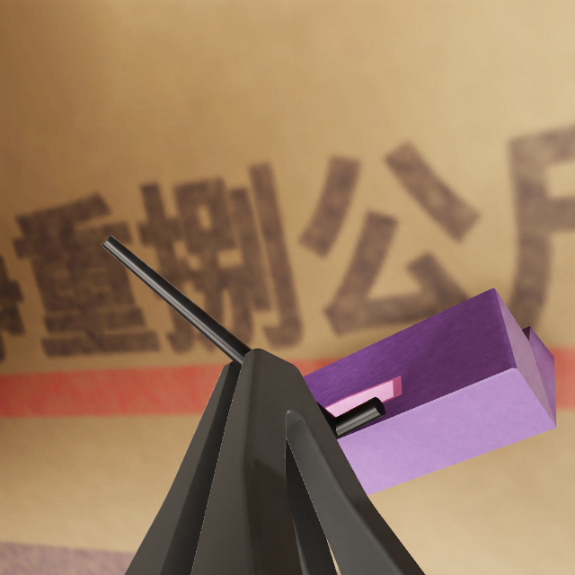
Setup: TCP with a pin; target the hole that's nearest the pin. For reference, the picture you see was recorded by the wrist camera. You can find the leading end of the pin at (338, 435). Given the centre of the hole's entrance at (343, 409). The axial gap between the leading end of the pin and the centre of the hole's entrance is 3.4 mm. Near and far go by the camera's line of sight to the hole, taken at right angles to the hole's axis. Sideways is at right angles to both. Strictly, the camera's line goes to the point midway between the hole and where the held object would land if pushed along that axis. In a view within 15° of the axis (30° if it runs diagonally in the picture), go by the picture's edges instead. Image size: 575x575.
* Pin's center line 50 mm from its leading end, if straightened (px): (207, 289)
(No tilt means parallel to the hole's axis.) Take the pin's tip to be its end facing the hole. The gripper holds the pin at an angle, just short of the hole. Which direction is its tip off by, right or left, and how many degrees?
Right, 6.6 degrees
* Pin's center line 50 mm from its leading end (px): (188, 309)
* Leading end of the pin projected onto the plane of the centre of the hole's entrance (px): (346, 444)
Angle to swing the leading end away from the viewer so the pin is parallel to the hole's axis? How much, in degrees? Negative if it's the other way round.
-1.1
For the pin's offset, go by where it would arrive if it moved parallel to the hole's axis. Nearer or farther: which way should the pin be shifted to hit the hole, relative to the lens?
Farther
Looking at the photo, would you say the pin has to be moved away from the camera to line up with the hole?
Yes
